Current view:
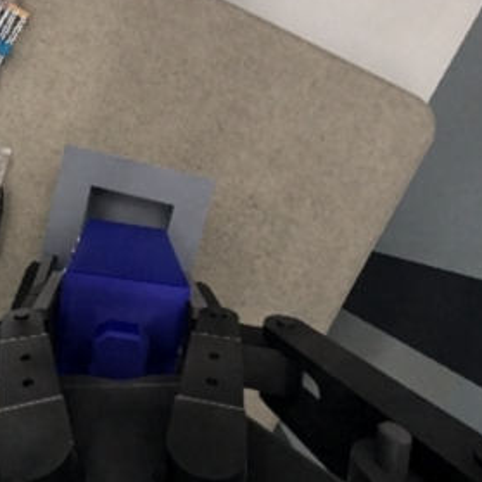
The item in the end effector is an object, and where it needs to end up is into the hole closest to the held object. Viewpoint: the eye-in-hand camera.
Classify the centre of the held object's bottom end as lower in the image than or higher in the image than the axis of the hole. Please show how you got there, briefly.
Leading end at (121, 260), hole at (122, 236)
Gap along the axis ≈ 5.1 mm
Pushed straight in, it lands at (121, 258)
Its miss has a component of 22.4 px toward the bottom of the picture
Scale that way ≈ 1.7 px/mm
Offset = 22.4 / 1.7 = 13.2 mm
Answer: Lower

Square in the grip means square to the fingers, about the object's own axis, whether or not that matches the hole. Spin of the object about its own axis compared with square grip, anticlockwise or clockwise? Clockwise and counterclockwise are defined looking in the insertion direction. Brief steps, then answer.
Across its leading end, its midline runs from (82, 255) to (159, 266)
Square in the fingers, that would run from (82, 260) to (160, 260)
So it's rolled about 9° clockwise
Answer: Clockwise

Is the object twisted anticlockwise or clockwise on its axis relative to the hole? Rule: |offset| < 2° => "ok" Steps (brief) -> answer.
Across its leading end, its midline runs from (82, 255) to (159, 266)
Matched to the hole, that would run from (83, 251) to (159, 269)
So it's rolled about 5° anticlockwise
Answer: Anticlockwise

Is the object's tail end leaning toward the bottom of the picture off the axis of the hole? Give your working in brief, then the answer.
Leading end at (121, 260)
50 mm back along its center line: (120, 301)
If it were straight, that would be at (119, 285)
The difference has a component of 16.1 px toward the bottom of the picture
At about 2.29 px/mm, that's 16.1 / 2.29 = 7.0 mm
Its tail end leans asin(7.0 / 50) = 8° that way, so its leading end points toward the top of the picture
Answer: Yes

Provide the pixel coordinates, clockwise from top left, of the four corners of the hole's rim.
(90, 184), (174, 205), (153, 287), (71, 267)

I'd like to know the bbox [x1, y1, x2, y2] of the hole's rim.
[71, 184, 174, 287]

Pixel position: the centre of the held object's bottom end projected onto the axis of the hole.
(122, 237)
